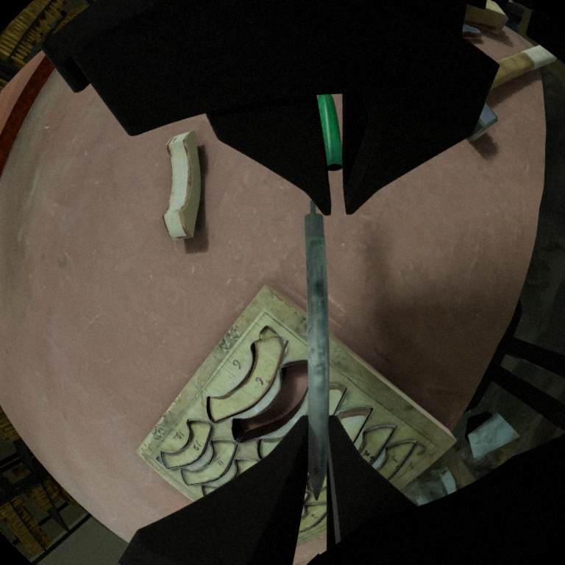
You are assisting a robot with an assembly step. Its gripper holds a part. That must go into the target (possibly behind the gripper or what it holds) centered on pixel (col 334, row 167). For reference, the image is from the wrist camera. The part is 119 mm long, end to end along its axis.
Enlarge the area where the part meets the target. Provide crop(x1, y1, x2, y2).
crop(220, 90, 400, 270)
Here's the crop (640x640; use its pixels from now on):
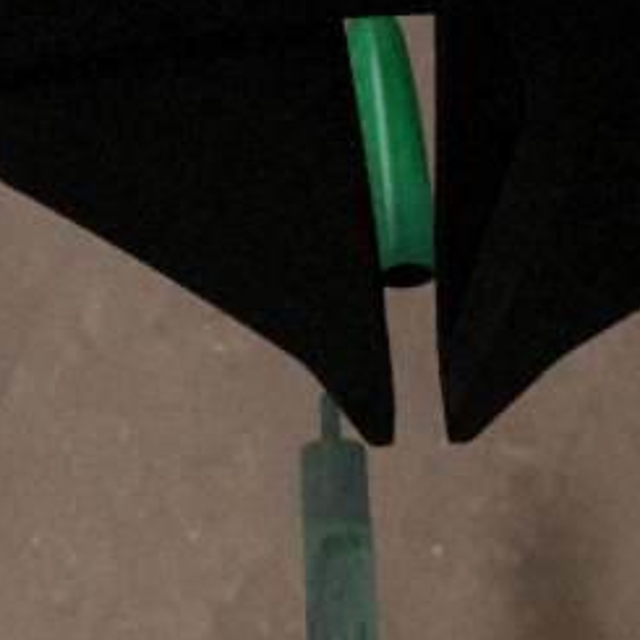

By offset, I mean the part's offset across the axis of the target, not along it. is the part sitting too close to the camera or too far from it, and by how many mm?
too close to the camera, 17.6 mm

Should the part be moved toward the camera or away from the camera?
away from the camera

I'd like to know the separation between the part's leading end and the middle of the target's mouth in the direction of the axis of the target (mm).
21.0 mm

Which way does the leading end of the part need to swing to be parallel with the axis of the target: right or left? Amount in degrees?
0°

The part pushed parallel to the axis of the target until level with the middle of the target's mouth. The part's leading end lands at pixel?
[315, 222]

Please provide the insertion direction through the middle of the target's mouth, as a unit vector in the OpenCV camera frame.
[-0.04, -1.00, -0.02]

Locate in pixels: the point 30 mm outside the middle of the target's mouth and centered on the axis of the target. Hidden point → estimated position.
[424, 495]

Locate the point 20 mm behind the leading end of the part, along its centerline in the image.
[338, 567]

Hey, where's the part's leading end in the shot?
[328, 392]

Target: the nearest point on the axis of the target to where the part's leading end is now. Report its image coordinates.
[419, 426]

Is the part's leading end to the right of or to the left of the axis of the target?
Left

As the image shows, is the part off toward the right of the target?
No

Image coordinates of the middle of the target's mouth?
[405, 276]

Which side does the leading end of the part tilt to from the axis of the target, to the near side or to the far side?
Far side
